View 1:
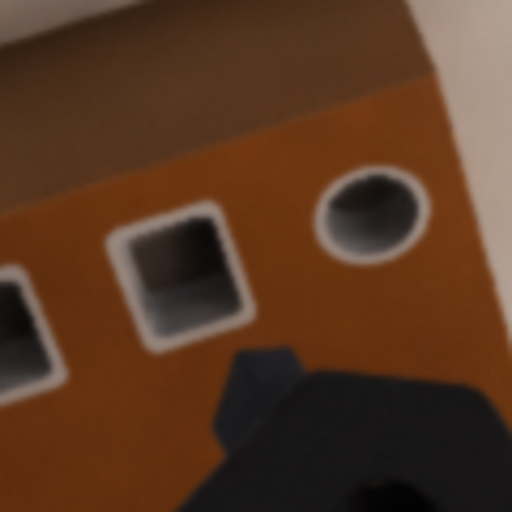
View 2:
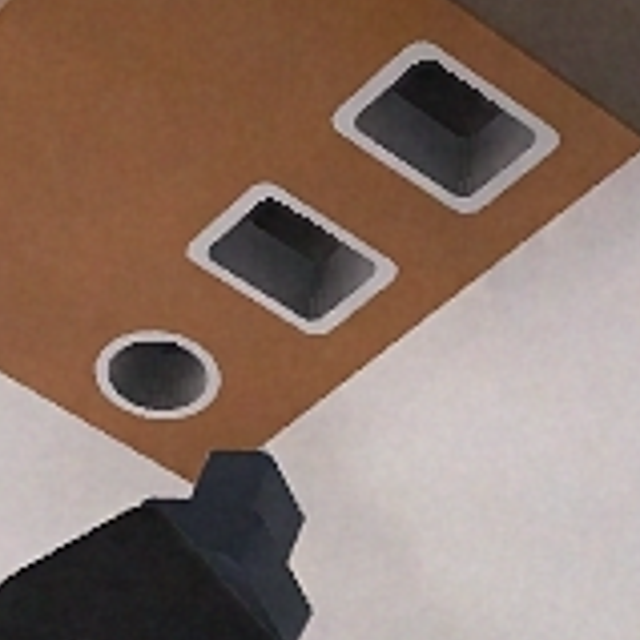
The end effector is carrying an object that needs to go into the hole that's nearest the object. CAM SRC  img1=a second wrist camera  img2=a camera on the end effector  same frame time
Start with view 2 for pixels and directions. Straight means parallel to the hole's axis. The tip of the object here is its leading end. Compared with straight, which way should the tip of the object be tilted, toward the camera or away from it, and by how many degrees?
Away from the camera, 6°
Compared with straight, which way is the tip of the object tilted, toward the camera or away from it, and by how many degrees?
Toward the camera, 6°
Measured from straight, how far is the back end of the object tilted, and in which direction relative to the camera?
6°, away from the camera
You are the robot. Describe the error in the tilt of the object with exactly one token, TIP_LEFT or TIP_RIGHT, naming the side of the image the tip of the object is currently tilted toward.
TIP_RIGHT
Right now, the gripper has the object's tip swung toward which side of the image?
Right
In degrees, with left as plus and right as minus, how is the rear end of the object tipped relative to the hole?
+13°
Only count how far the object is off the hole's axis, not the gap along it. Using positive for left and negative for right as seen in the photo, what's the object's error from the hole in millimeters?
+0.7 mm
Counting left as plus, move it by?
-0.7 mm
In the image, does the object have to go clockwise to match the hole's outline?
No.
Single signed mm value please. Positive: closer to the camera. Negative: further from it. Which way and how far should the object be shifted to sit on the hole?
4.5
